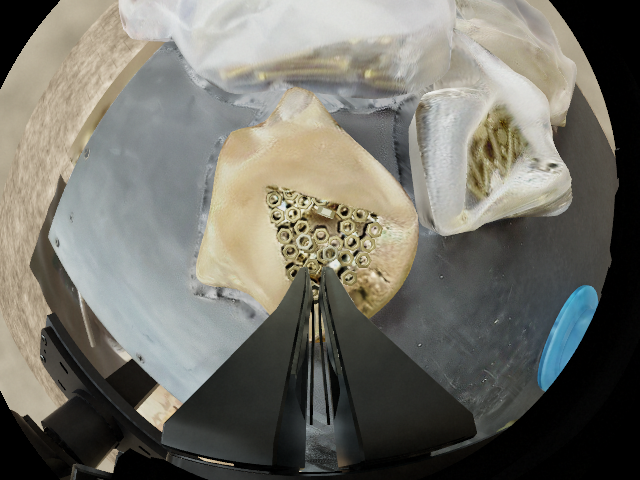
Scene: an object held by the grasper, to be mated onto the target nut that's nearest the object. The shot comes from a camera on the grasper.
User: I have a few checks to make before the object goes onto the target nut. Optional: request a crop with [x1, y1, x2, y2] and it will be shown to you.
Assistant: [270, 240, 370, 340]
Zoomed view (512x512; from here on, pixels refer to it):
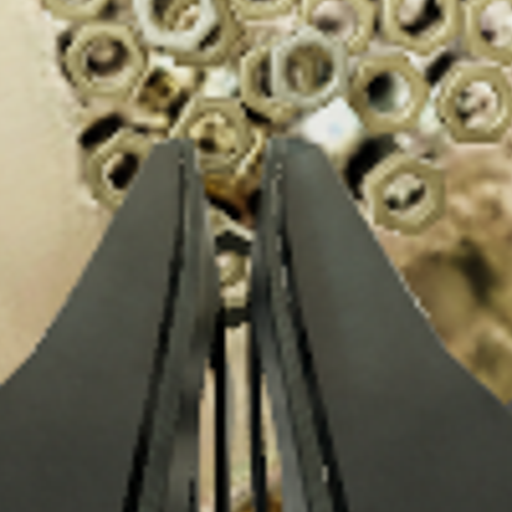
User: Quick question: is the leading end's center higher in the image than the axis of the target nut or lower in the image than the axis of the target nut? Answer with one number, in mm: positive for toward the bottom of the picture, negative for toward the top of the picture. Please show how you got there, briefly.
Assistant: Leading end at [229, 270], target nut at [213, 138]
Gap along the axis ≈ 20.3 mm
Pushed straight on, it lands at [227, 218]
Its miss has a component of 80.2 px toward the bottom of the picture
Scale that way ≈ 9.54 px/mm
Offset = 80.2 / 9.54 = 8.4 mm
=> 8.4
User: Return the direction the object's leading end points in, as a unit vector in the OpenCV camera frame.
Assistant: [-0.02, -0.04, 1.00]
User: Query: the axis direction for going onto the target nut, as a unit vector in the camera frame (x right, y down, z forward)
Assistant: [-0.03, -0.05, 1.00]
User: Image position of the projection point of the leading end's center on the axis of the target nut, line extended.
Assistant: [211, 176]
